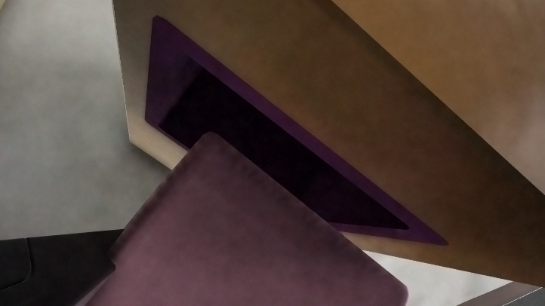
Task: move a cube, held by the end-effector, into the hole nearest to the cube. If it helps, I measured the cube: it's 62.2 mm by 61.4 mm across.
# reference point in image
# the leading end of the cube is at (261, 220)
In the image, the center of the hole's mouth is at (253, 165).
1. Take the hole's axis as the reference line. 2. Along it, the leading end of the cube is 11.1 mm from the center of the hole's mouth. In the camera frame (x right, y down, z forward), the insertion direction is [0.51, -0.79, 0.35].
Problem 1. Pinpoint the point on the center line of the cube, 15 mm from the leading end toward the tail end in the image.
(235, 265)
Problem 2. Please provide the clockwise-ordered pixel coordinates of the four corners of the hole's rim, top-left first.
(178, 47), (414, 230), (287, 218), (157, 126)
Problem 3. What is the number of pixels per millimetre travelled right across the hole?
3.4
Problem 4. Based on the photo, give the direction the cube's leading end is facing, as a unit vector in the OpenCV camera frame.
[0.50, -0.73, 0.47]
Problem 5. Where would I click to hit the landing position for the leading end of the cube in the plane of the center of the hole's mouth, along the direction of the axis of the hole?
(279, 190)
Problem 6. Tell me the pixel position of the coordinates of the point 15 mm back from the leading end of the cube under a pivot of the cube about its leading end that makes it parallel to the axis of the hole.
(235, 265)
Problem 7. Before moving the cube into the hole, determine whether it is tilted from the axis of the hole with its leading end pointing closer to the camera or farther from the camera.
Farther
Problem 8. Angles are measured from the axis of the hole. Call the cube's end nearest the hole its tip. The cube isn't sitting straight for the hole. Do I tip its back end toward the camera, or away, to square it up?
Away
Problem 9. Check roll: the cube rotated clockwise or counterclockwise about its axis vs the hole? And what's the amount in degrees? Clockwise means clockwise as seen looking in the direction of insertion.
0°
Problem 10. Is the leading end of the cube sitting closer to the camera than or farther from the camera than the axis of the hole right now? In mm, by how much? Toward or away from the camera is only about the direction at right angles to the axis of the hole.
8.8 mm farther
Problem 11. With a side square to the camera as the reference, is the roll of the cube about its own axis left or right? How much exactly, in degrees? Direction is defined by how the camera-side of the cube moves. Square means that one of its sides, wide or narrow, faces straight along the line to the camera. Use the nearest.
19° right
